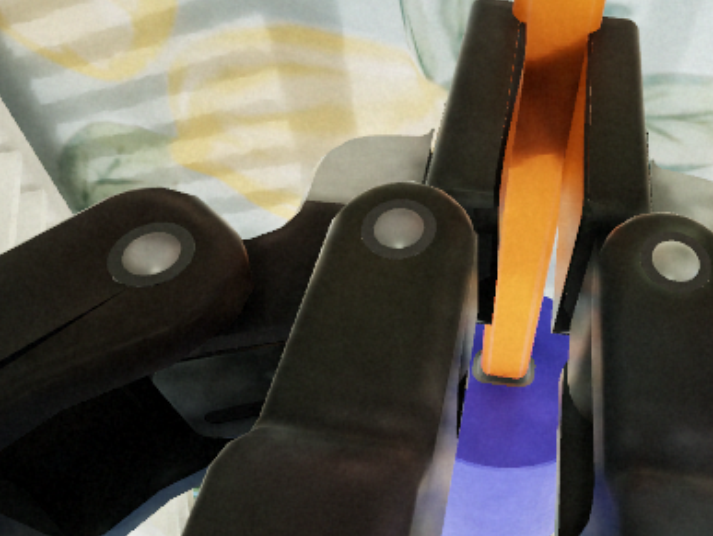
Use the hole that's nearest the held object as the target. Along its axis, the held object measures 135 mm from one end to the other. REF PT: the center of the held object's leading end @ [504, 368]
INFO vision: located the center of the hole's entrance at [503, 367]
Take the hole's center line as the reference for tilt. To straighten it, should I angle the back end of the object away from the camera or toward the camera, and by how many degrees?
Away from the camera, 5 degrees
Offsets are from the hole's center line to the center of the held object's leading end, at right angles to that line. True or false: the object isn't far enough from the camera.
True
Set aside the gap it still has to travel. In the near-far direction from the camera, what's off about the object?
It's too near the camera.
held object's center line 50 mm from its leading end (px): [526, 220]
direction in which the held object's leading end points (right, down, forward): [-0.08, 0.57, 0.82]
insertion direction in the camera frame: [-0.08, 0.64, 0.77]
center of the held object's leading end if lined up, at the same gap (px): [504, 362]
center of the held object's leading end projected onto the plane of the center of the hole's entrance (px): [503, 372]
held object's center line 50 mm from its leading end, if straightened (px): [525, 203]
